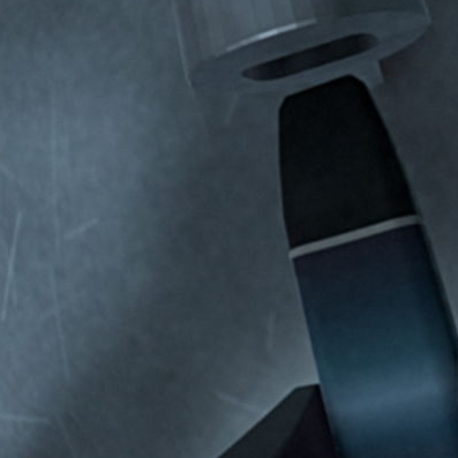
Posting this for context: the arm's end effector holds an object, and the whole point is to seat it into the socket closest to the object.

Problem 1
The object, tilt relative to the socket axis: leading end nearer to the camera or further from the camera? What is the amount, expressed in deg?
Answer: 14 degrees further

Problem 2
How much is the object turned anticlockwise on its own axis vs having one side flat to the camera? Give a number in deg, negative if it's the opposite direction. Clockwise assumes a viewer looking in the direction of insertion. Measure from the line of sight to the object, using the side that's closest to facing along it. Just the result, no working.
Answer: 14

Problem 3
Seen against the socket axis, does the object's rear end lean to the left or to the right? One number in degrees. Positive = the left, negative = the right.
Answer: 1

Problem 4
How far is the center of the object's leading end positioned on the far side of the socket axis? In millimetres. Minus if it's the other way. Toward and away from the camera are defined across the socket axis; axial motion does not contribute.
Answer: -3.6

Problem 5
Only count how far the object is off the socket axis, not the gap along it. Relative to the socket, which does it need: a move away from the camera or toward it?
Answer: away
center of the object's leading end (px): (320, 89)
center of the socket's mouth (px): (311, 59)
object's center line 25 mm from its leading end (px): (355, 227)
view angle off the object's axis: 66 degrees
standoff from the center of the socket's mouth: 6.5 mm
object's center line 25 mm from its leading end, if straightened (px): (358, 228)
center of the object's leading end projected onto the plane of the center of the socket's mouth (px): (310, 54)
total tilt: 14 degrees
